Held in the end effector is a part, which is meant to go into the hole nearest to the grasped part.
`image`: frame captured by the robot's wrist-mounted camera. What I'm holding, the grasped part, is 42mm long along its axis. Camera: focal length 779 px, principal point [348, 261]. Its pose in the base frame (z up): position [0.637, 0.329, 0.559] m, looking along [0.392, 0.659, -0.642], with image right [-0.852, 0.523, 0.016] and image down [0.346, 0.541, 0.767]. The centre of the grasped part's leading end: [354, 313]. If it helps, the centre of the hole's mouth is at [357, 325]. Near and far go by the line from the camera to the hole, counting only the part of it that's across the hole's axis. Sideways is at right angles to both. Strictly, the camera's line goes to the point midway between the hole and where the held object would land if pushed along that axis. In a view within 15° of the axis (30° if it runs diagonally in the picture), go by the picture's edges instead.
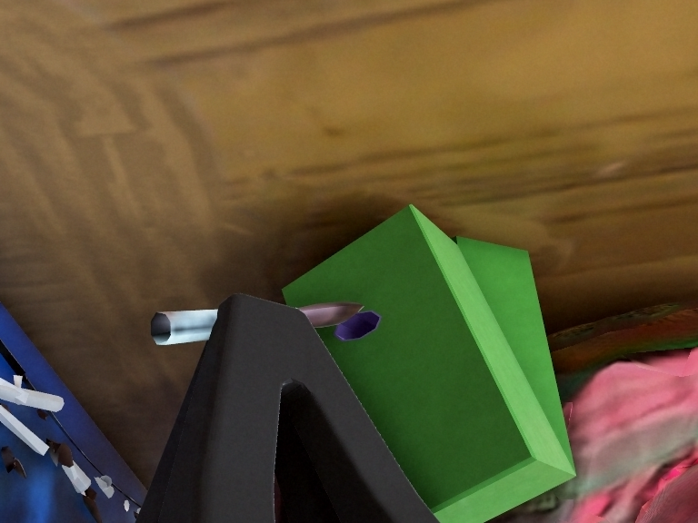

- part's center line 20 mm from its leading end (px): [274, 319]
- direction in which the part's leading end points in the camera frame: [0.64, 0.00, 0.77]
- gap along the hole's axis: 0.0026 m
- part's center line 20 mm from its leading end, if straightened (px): [291, 278]
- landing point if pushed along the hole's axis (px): [361, 317]
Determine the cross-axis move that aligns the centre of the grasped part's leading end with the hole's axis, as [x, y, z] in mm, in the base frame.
[1.1, 0.3, 1.3]
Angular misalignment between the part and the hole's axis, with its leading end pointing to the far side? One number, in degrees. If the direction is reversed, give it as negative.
0
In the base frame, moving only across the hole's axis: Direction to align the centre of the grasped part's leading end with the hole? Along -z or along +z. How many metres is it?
+z, 0.0013 m
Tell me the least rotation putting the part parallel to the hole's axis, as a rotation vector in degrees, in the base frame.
[15, -4, -14]
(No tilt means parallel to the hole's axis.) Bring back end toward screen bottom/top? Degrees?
Toward screen top, 21°
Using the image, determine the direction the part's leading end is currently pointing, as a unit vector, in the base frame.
[-0.24, 0.84, -0.48]
